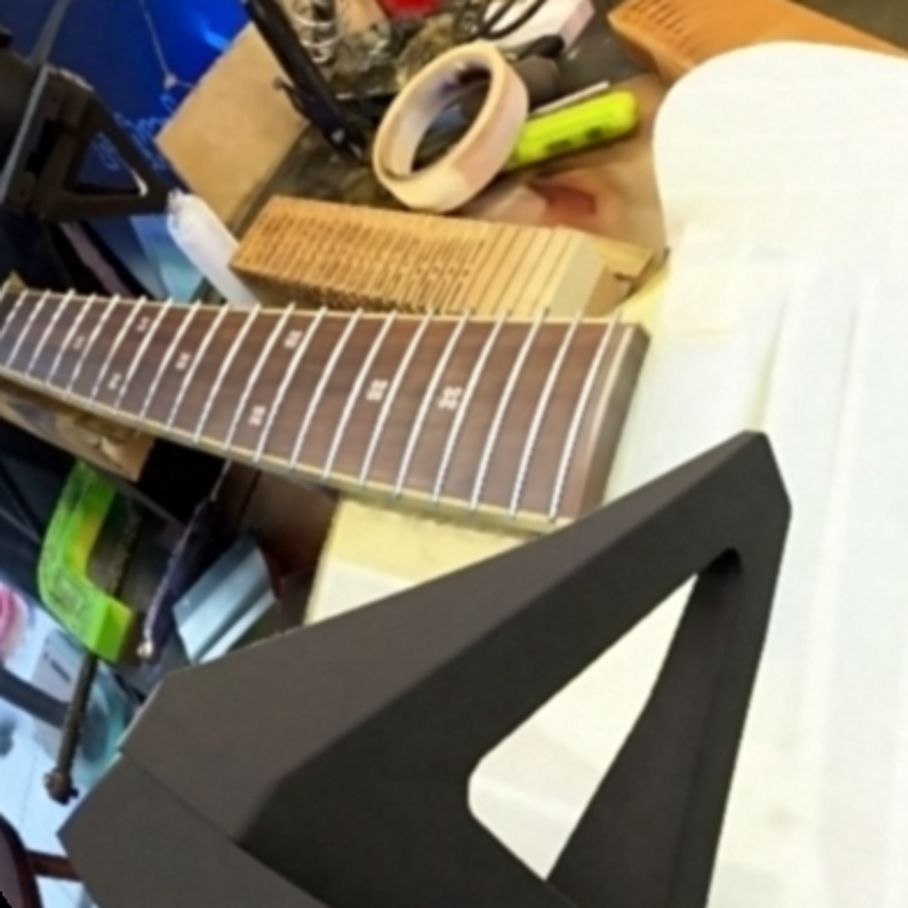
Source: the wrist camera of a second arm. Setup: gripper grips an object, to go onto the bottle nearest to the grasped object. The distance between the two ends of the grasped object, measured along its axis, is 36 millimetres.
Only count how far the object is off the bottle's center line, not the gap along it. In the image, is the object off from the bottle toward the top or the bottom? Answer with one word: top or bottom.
bottom

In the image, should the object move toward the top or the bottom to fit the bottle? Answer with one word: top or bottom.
top

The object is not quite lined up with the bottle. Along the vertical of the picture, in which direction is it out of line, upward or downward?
Downward
